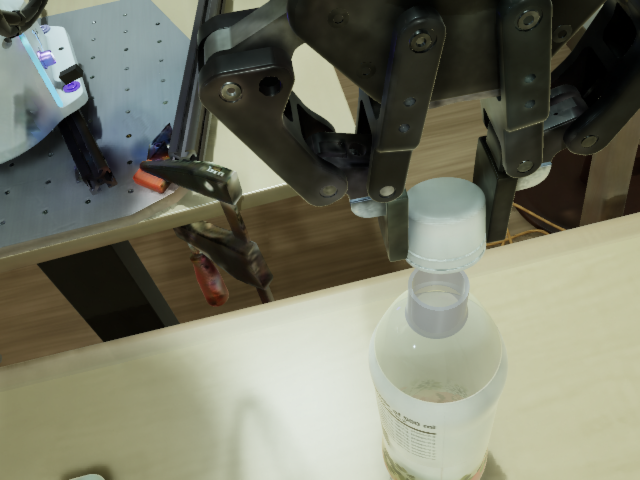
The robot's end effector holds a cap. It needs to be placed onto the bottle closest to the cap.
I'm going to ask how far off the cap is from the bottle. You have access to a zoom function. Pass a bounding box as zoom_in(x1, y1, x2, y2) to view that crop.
zoom_in(350, 140, 550, 340)
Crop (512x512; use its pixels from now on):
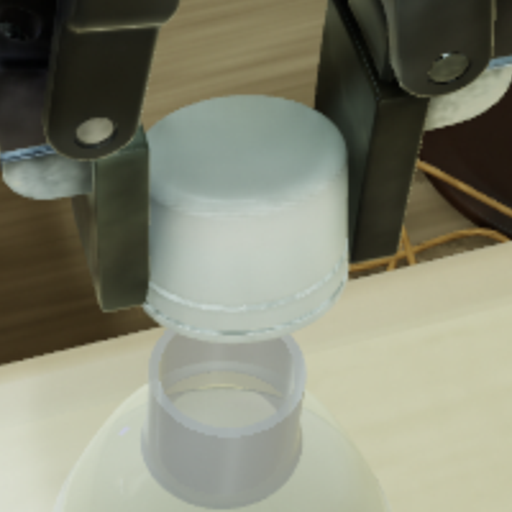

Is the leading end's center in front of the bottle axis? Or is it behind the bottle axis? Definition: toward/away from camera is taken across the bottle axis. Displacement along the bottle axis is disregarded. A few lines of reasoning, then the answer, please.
Leading end at (239, 276), bottle at (227, 369)
Gap along the axis ≈ 22.2 mm
Pushed straight on, it lands at (235, 360)
Its miss has a component of 9.5 px away from the viewer
Scale that way ≈ 5.19 px/mm
Offset = 9.5 / 5.19 = 1.8 mm
Answer: behind

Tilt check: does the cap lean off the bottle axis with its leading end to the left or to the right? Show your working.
Leading end at (239, 276)
20 mm back along its center line: (233, 165)
If it were straight, that would be at (242, 189)
The difference has a component of 9.6 px to the left
At about 7.3 px/mm, that's 9.6 / 7.3 = 1.3 mm
Its top leans asin(1.3 / 20) = 4° that way, so its leading end points to the right
Answer: right

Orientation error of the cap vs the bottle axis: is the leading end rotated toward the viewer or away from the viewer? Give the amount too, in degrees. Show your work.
If it were straight, the cap would be seen about 37° from end-on
It's seen about 51° from end-on
Its top leans 51 - 37 = 14° away from the viewer, so its leading end points toward the viewer
Answer: 14 degrees toward

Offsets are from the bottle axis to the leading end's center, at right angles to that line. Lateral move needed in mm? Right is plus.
-1.3 mm

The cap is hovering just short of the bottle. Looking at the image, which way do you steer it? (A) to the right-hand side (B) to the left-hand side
B
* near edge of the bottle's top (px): (224, 437)
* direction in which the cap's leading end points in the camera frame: [0.16, 0.79, 0.60]
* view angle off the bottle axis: 34 degrees
